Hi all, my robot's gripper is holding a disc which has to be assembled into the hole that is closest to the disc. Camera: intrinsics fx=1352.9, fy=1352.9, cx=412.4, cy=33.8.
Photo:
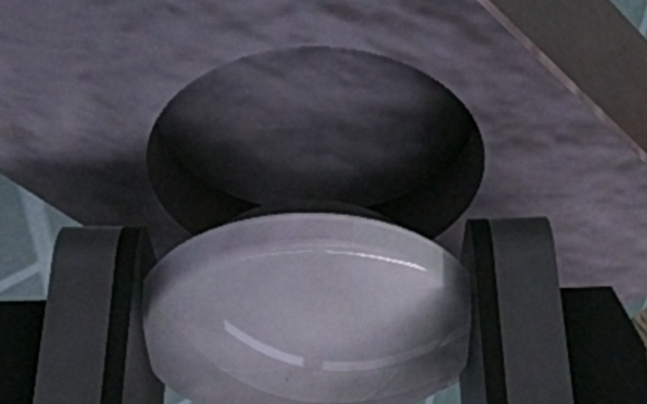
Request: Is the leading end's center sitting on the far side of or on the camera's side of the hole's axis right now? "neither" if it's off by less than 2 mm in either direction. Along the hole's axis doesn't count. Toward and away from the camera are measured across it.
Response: far side
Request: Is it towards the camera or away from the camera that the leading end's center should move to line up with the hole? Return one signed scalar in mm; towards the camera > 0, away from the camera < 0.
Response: 6
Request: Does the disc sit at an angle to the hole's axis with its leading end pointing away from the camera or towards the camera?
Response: towards
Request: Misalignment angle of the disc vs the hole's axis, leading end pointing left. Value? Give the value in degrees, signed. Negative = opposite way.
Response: 0
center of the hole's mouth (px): (316, 167)
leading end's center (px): (310, 264)
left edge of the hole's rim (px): (146, 166)
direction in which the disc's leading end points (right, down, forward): [-0.04, -0.72, 0.69]
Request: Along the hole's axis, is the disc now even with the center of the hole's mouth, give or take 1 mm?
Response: no
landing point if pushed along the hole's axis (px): (311, 209)
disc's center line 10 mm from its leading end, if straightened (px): (308, 360)
